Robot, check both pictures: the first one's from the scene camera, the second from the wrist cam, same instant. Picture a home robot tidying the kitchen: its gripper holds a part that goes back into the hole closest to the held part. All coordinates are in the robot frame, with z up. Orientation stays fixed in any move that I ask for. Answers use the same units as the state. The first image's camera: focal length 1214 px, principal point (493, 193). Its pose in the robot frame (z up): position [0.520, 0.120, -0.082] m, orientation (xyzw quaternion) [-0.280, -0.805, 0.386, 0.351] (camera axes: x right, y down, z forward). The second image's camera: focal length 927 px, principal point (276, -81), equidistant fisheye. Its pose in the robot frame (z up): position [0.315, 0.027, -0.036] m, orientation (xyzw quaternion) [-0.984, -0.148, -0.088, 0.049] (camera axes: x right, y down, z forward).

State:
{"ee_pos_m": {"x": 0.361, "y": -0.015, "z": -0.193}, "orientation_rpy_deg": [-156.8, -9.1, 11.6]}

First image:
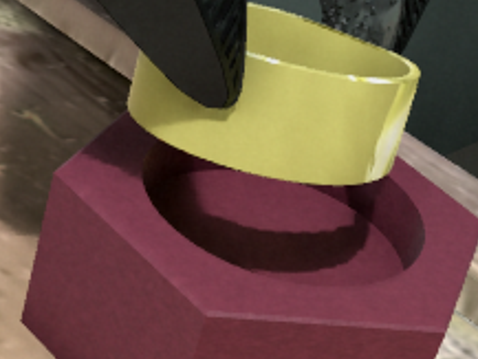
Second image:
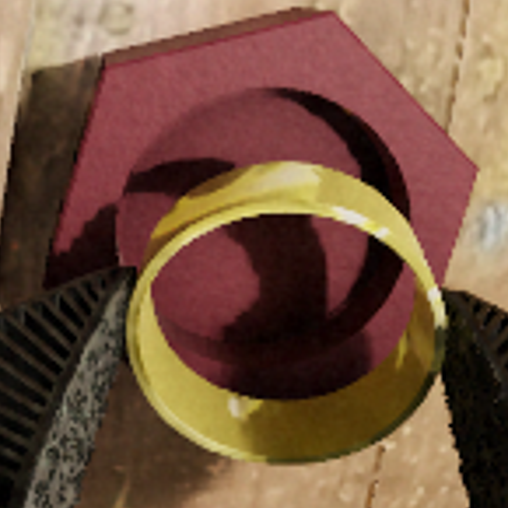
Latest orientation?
[-156.8, -9.1, 11.6]
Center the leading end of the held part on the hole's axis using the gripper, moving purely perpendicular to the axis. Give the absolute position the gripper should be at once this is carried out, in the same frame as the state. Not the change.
{"x": 0.358, "y": -0.007, "z": -0.193}
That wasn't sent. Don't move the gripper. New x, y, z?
{"x": 0.361, "y": -0.015, "z": -0.193}
